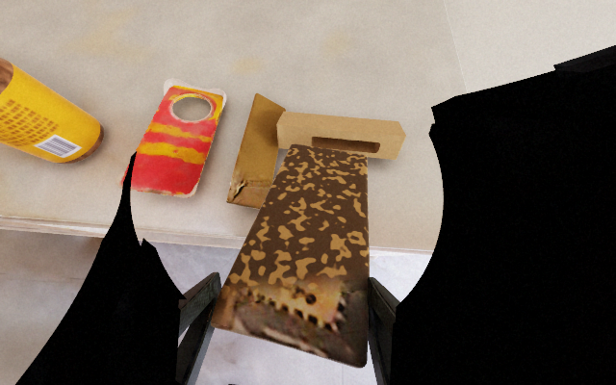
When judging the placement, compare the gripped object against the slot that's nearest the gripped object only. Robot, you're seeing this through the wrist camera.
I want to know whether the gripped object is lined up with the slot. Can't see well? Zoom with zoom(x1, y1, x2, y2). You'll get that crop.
zoom(220, 5, 600, 385)
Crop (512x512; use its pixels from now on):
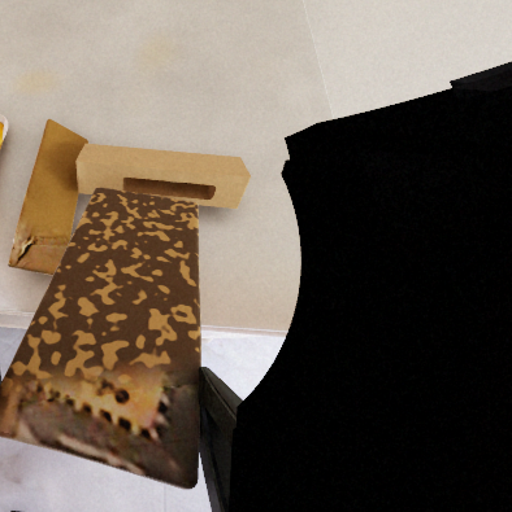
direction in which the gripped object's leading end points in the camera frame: [0.21, -0.72, 0.66]
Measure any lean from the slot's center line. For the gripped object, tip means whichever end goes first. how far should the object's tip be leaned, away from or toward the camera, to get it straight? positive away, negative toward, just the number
+3.4°
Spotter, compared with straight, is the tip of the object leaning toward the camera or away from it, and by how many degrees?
Toward the camera, 3.4°
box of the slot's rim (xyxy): [120, 176, 217, 200]
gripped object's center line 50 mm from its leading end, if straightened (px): [142, 242]
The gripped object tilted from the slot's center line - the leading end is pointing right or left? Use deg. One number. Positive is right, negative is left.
5.8
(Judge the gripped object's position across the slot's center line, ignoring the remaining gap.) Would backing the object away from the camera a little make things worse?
No
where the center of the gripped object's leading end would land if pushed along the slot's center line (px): [146, 180]
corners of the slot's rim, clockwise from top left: [121, 176], [217, 185], [212, 200], [120, 191]
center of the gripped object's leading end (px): [145, 199]
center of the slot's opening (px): [167, 188]
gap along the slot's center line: 29.3 mm
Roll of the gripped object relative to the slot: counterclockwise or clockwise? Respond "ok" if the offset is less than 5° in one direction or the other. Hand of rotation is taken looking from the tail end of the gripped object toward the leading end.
ok
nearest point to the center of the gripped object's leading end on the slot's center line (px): [168, 207]
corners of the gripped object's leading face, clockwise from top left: [96, 185], [198, 201], [194, 213], [96, 196]
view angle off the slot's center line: 29.2°
